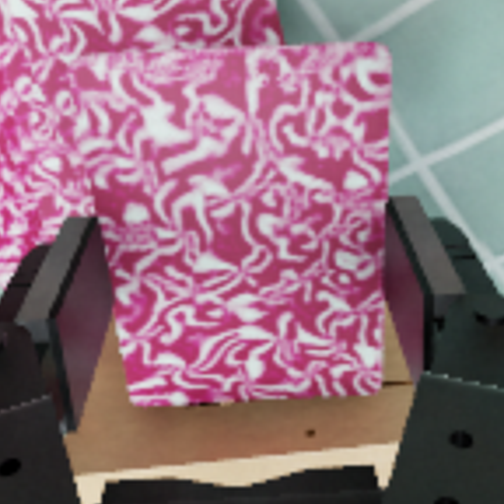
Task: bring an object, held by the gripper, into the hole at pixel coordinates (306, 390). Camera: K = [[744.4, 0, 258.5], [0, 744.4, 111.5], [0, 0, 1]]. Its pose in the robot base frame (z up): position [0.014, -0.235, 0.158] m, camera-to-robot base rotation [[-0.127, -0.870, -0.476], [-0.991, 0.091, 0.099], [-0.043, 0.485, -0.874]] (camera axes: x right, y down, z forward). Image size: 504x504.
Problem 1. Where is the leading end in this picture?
(256, 400)

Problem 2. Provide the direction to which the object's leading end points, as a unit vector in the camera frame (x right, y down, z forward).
[0.06, 0.88, 0.47]

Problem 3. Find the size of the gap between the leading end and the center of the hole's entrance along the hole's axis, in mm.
3.0 mm

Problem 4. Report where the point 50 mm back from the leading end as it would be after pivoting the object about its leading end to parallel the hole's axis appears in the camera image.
(223, 224)

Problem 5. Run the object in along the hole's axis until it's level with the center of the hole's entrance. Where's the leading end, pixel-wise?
(258, 409)

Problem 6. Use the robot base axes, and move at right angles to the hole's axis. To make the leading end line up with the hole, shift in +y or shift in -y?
-y

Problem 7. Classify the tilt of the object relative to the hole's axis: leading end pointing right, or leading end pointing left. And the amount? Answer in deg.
Left, 4 degrees

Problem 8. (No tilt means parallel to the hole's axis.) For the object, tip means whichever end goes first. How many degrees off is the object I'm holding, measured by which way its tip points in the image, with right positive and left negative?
-4°

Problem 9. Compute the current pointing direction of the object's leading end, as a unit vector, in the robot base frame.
[-1.00, 0.07, 0.02]

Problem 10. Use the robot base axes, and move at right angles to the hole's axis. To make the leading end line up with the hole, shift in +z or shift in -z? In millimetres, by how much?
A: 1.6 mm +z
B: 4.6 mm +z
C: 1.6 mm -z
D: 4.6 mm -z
D

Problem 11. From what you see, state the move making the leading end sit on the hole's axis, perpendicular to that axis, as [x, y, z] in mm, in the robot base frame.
[0.0, -11.1, -4.6]

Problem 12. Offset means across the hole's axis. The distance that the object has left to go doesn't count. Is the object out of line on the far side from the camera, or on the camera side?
On the camera side, 2.9 mm.

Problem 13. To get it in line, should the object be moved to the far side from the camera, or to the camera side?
To the far side from the camera, 2.9 mm.

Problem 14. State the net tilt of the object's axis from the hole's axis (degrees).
4 degrees
